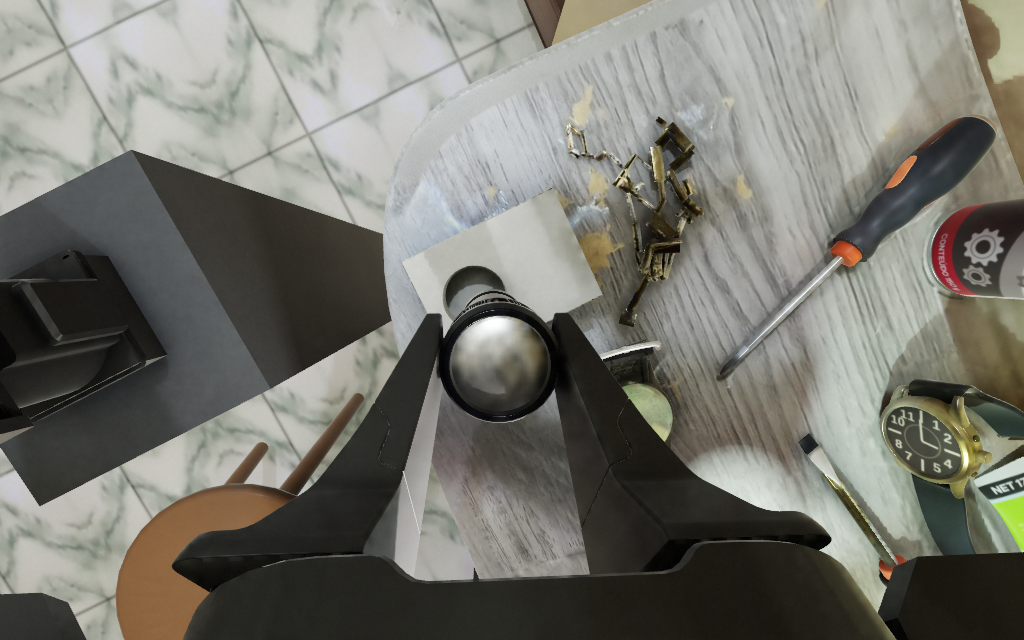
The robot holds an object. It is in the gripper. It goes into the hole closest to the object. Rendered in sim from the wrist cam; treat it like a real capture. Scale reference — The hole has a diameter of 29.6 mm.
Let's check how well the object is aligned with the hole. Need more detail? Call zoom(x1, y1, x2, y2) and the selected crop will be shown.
zoom(390, 220, 570, 400)
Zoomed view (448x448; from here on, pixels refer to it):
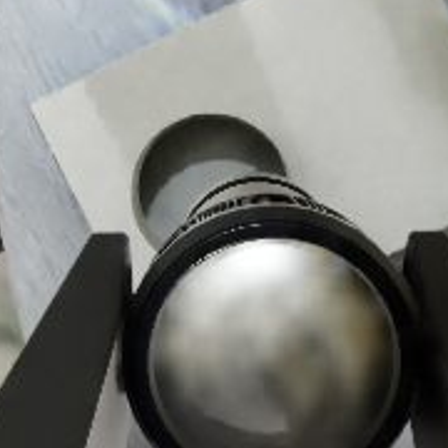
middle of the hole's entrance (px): (211, 193)
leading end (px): (256, 247)
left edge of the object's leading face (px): (180, 247)
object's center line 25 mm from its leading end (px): (258, 264)
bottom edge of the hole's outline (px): (211, 273)
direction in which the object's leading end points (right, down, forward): [-0.06, -0.11, 0.99]
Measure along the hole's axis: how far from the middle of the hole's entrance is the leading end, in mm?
Can't tell exactly when looking along the axis: roughly 0 to 23 mm. A look from the side would help.
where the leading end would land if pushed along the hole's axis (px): (255, 245)
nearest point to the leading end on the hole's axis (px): (210, 194)
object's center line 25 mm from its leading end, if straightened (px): (258, 262)
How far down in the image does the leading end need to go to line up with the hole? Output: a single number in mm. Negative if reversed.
-9.6
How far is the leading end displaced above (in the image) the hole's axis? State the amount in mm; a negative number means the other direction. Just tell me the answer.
-9.6
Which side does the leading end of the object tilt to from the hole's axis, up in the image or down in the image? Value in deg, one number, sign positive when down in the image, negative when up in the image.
-1
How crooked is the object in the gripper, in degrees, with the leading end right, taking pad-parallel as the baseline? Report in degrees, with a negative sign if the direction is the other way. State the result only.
+1
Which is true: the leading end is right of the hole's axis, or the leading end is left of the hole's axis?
right
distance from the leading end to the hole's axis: 12.7 mm
